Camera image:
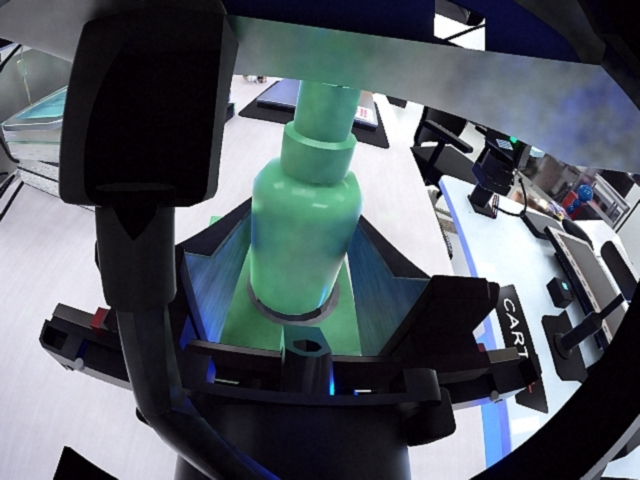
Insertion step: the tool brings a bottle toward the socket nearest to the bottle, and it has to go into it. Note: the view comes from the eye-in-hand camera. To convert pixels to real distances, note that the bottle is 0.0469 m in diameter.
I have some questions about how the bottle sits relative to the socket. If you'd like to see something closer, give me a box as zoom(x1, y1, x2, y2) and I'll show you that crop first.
zoom(120, 40, 460, 380)
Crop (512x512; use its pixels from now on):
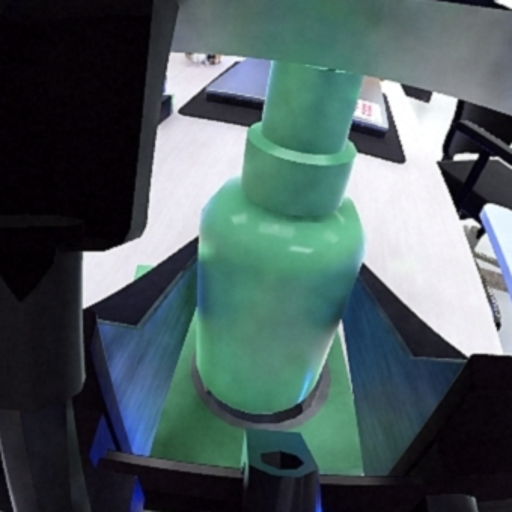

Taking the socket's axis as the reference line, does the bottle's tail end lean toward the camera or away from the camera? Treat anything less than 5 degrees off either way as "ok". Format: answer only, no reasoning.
ok

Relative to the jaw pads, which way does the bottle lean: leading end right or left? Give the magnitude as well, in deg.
Left, 1 degree

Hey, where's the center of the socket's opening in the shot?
(262, 369)

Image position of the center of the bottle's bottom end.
(257, 363)

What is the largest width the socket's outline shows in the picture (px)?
123 px

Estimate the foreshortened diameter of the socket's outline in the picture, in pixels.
99 px

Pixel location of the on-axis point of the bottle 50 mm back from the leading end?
(276, 264)

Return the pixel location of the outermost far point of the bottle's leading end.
(266, 320)

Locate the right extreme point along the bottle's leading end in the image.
(316, 374)

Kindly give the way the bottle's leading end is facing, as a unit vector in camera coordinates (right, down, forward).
[-0.19, 0.70, 0.69]

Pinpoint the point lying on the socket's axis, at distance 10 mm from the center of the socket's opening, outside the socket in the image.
(265, 354)

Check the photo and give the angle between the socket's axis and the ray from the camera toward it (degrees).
36 degrees

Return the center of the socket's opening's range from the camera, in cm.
16.3 cm

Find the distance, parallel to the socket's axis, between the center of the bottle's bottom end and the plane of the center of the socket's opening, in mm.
2.5 mm

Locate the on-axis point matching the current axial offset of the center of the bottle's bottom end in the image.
(262, 365)

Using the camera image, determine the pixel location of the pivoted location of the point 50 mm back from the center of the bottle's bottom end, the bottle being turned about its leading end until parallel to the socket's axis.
(277, 265)

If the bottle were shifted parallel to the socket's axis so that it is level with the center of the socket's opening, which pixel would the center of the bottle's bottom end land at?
(257, 367)
